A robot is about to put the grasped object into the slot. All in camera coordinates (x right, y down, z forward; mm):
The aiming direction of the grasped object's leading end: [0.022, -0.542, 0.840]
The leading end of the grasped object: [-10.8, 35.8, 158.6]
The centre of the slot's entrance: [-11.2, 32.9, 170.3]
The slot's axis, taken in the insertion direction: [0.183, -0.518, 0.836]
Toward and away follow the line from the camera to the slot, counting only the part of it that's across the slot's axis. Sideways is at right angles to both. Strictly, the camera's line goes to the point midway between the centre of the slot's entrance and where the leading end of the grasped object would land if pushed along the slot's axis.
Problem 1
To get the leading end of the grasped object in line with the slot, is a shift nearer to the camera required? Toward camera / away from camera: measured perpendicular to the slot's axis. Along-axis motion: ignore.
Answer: No
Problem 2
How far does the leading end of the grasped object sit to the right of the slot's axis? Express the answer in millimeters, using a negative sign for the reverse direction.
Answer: +1.3
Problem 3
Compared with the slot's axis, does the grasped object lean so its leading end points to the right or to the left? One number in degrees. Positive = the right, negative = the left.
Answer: -9
